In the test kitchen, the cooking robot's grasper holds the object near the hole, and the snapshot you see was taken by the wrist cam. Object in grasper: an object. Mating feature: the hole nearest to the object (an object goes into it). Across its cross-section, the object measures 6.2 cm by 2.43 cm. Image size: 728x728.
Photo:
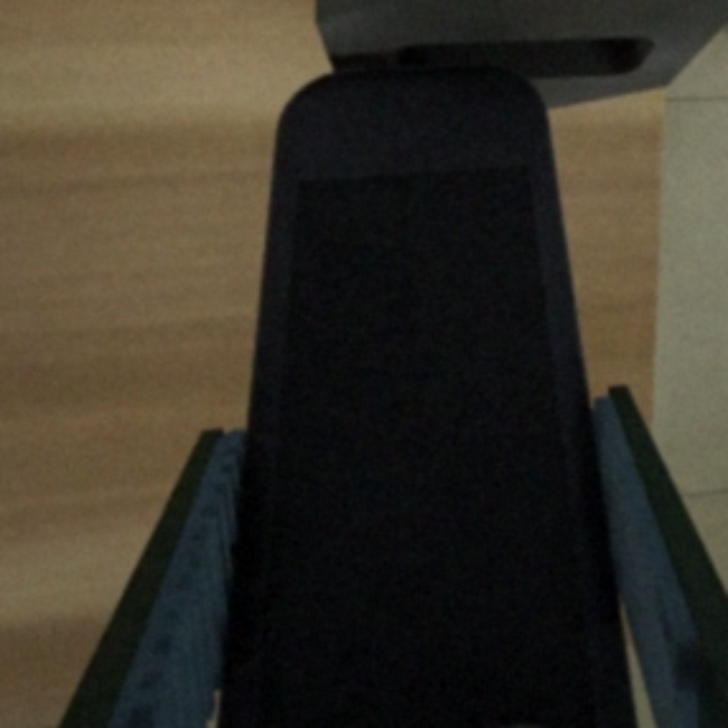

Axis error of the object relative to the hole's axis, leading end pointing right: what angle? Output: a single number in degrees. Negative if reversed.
-1
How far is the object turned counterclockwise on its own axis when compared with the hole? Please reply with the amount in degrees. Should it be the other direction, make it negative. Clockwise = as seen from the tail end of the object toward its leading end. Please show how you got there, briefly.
Across its leading end, its midline runs from (325, 87) to (502, 77)
Matched to the hole, that would run from (325, 86) to (502, 79)
So it's rolled about 1° counterclockwise
=> 1
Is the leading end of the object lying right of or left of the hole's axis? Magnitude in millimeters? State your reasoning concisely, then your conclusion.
Leading end at (415, 82), hole at (522, 61)
Gap along the axis ≈ 5.3 mm
Pushed straight in, it lands at (414, 62)
Its miss has a component of 107.5 px left
Scale that way ≈ 3.95 px/mm
Offset = 107.5 / 3.95 = 27.2 mm
=> 27.2 mm left
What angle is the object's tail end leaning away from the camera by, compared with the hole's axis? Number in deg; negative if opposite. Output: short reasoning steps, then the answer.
If it were straight, the object would be seen about 71° from end-on
It's seen about 58° from end-on
Its tail end leans 71 - 58 = 13° towards the camera, so its leading end points away from the camera
=> -13
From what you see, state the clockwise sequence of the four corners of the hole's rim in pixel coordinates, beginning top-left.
(388, 45), (662, 36), (633, 74), (393, 84)
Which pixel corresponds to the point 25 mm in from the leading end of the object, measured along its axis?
(417, 176)
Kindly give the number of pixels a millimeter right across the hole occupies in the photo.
3.9
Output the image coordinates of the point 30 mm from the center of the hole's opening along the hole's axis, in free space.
(532, 177)
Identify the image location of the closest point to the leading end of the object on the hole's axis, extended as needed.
(524, 80)
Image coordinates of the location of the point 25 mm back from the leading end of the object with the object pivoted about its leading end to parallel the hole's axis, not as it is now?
(417, 184)
